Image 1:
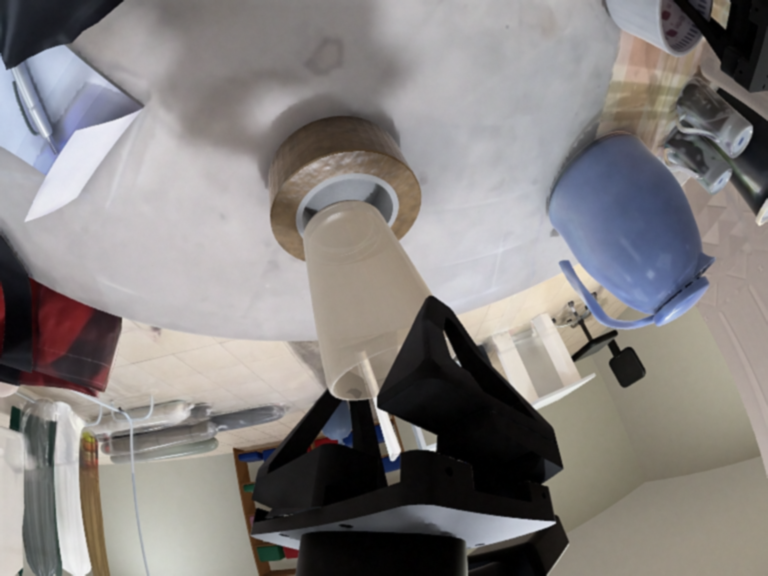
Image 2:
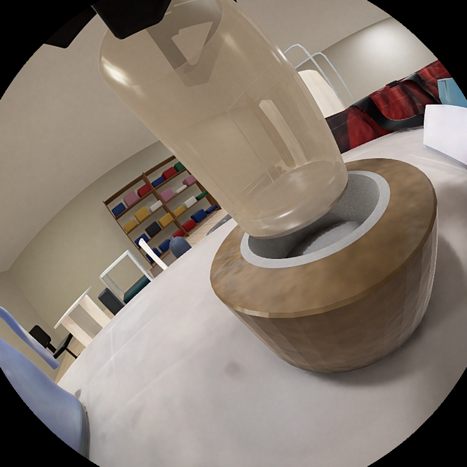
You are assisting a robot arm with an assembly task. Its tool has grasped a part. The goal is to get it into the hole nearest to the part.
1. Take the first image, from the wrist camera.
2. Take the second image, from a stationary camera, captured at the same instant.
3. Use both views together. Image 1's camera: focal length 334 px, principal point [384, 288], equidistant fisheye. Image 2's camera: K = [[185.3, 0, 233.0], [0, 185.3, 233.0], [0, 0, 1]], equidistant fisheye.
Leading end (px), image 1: [342, 230]
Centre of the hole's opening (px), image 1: [348, 216]
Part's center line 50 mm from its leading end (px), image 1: [365, 291]
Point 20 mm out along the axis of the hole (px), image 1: [355, 238]
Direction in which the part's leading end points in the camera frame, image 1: [-0.33, -0.78, 0.53]
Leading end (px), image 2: [295, 201]
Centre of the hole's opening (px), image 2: [309, 207]
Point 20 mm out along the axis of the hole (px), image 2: [286, 163]
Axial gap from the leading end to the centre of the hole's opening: 1.5 mm
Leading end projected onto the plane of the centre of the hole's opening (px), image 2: [297, 204]
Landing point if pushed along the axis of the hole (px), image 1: [342, 228]

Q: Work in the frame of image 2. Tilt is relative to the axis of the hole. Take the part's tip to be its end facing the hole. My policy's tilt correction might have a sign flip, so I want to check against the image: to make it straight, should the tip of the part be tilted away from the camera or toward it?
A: The tip should be tilted toward the camera.

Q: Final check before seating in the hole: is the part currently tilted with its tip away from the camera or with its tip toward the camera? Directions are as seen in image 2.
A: It is tilted with its tip 3° away from the camera.

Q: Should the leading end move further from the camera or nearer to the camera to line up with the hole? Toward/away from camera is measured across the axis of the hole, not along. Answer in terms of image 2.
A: Nearer

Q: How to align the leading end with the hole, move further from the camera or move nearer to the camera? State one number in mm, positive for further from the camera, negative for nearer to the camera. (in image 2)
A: -10.2

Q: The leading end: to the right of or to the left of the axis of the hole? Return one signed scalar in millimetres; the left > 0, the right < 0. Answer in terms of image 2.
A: 4.0

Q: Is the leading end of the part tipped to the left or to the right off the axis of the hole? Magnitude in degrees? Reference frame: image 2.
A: Right, 2°

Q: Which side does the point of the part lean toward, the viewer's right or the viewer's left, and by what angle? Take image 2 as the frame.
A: The viewer's right, 2°
